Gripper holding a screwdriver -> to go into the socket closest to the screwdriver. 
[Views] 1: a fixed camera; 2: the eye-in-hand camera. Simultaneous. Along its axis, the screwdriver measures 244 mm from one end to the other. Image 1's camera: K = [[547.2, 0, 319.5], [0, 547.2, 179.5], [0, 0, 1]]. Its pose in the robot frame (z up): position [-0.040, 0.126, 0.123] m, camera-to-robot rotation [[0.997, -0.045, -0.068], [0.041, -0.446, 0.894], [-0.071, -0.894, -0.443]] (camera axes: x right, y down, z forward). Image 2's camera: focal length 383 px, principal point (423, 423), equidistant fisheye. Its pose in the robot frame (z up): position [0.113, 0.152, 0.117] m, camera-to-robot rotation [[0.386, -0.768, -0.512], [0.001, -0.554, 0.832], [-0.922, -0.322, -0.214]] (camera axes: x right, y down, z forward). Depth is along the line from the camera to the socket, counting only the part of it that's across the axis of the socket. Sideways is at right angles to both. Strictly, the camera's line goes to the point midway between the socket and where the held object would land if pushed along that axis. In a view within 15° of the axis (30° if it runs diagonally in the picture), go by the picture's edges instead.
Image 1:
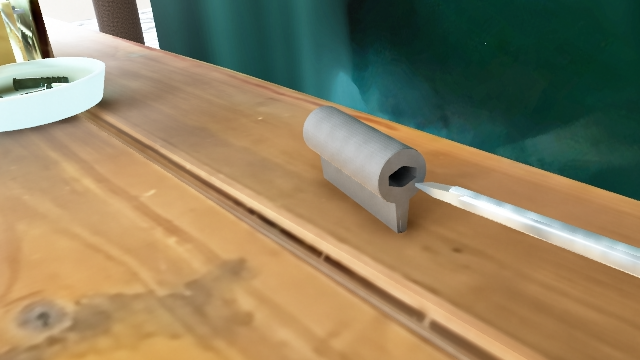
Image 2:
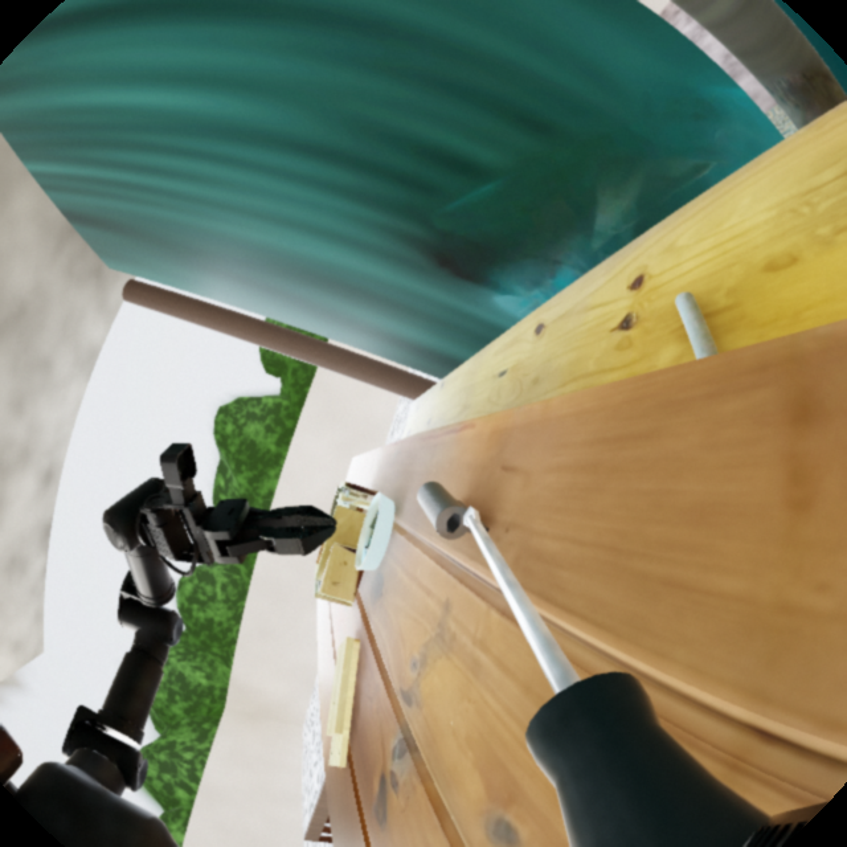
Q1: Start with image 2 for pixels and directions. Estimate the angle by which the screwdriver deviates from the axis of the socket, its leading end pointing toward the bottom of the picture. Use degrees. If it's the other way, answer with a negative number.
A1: +3
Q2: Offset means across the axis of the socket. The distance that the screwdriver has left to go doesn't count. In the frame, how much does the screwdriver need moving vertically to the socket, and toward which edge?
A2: 6.1 mm, toward the bottom edge
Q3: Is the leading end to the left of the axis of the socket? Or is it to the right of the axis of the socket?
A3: Right
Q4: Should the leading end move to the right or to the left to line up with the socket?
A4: Left
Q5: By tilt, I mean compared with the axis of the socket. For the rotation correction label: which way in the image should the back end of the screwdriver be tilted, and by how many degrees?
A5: Right, 9°
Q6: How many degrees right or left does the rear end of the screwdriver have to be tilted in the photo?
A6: 9° right.
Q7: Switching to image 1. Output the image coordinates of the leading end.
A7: (423, 184)
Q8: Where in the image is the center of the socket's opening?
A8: (402, 176)
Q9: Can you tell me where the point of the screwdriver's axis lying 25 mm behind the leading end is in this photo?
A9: (473, 202)
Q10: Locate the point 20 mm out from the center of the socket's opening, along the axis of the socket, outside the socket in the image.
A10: (441, 200)
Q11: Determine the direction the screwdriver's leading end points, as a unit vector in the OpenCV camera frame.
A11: [-0.44, -0.22, 0.87]
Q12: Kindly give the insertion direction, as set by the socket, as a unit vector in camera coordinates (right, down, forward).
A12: [-0.47, -0.36, 0.81]
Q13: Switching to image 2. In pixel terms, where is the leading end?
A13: (467, 511)
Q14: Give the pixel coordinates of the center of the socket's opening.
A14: (453, 523)
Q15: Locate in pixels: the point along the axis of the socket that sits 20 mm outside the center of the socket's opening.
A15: (464, 536)
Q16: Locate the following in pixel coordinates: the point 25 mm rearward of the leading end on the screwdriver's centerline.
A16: (475, 525)
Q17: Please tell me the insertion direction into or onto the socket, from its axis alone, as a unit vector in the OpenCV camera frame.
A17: [-0.19, -0.09, 0.98]
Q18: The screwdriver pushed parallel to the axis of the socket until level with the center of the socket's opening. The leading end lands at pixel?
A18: (467, 511)
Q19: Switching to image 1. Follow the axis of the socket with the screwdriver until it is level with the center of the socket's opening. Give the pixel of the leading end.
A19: (422, 183)
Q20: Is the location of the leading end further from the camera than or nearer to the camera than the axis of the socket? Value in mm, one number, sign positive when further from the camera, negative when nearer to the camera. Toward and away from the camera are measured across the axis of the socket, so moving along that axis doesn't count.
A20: +9.7
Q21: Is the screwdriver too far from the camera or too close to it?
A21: Too far from the camera, by 9.7 mm.
